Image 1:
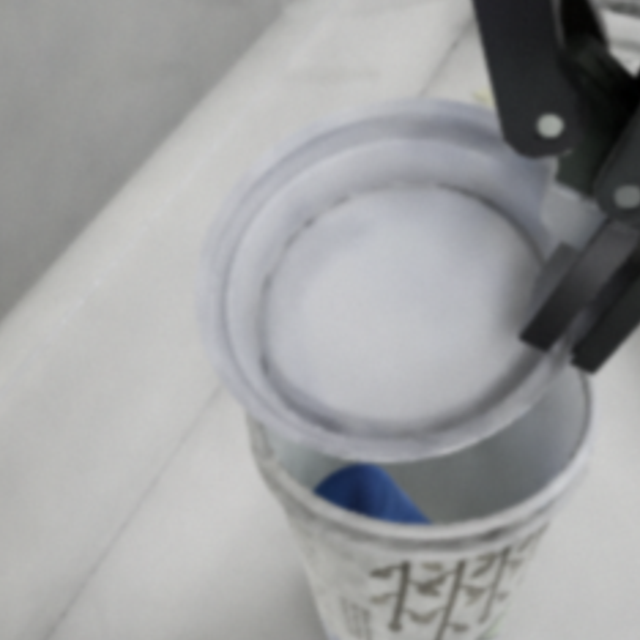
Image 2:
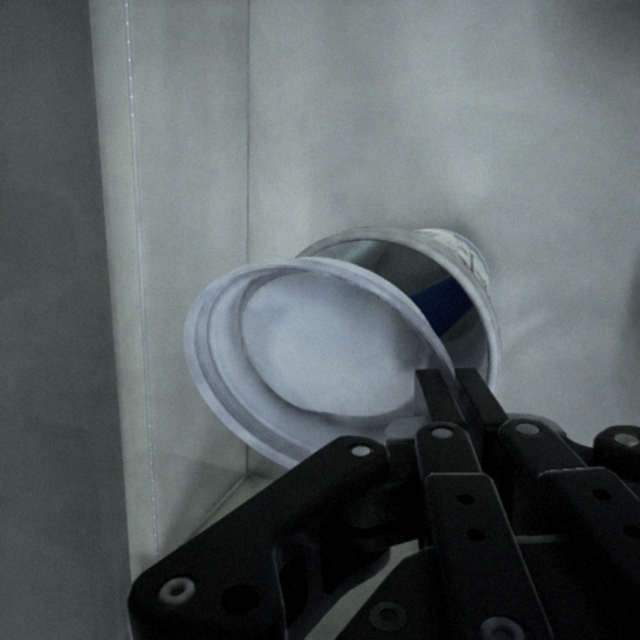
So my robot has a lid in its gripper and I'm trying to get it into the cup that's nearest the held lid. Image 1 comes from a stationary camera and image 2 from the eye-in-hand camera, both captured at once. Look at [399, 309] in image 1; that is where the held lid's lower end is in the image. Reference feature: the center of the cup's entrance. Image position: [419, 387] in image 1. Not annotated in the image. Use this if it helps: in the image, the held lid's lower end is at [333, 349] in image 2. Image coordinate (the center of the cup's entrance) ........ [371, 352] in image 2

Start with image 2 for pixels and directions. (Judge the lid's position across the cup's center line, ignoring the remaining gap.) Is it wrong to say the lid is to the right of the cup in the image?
Yes

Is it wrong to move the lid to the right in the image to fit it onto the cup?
No

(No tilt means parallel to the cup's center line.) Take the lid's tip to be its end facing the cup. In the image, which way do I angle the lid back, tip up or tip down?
Tip down

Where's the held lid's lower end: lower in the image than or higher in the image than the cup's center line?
higher

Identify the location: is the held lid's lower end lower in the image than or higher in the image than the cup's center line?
higher
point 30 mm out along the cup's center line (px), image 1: [422, 298]
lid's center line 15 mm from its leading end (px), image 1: [392, 279]
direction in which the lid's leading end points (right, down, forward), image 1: [0.20, 0.31, 0.93]
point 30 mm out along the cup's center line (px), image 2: [344, 381]
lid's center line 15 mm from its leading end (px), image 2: [318, 379]
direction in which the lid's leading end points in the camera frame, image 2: [0.35, -0.59, 0.73]
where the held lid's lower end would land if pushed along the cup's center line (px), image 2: [351, 333]
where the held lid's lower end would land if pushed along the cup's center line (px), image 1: [398, 364]
